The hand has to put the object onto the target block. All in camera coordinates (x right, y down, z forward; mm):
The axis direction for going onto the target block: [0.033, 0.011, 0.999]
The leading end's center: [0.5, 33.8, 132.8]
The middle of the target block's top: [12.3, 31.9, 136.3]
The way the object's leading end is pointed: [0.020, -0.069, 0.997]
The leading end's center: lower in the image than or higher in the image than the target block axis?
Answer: lower
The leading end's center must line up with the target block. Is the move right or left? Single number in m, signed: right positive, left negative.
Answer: 0.0117
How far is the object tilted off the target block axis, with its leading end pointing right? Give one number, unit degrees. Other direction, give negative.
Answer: -1
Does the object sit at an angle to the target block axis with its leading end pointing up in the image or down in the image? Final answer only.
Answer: up
